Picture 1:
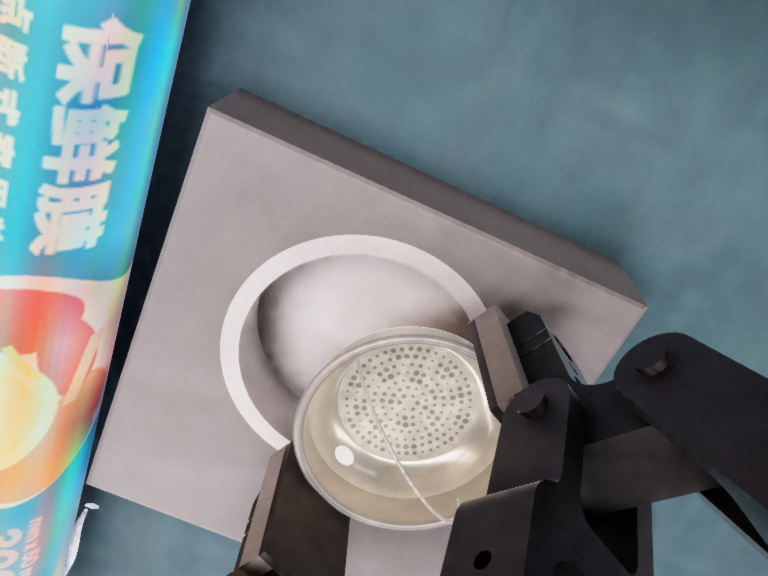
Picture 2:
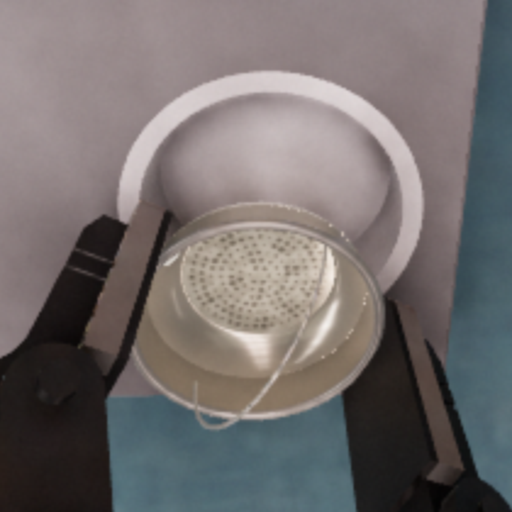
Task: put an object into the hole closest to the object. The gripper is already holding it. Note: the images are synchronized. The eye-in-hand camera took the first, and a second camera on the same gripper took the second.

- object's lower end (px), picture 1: (408,402)
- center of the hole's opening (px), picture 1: (358,366)
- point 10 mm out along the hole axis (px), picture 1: (354,390)
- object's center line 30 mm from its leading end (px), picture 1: (414,486)
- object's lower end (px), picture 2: (259,274)
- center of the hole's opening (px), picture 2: (272,214)
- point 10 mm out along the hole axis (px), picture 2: (269,243)
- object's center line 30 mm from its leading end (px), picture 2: (254,398)
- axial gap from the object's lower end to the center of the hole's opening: 1.4 mm
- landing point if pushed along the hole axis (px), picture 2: (259,270)
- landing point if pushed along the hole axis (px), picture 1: (409,398)
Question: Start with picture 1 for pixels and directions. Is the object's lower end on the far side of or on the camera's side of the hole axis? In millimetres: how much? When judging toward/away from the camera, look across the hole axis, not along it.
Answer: far side, 7.2 mm
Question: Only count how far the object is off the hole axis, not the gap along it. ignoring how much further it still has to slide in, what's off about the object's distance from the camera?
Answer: it's too far
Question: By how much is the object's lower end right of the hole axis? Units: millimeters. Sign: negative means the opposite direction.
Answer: 12.9
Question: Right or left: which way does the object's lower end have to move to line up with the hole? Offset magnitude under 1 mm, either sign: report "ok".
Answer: left
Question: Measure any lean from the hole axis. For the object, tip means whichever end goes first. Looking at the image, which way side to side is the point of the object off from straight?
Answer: Left
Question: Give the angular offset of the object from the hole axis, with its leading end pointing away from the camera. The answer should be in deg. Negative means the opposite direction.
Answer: 2
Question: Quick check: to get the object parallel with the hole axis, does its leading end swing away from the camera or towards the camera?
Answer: towards
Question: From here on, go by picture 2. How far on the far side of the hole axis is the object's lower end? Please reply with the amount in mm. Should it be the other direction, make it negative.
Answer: 14.7
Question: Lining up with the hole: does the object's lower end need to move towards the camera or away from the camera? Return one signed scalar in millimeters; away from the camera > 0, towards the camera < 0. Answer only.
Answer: -14.7
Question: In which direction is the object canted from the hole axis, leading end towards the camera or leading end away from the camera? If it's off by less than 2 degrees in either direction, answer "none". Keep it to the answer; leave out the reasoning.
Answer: towards
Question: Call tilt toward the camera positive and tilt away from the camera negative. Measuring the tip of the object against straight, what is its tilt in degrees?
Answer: +3°
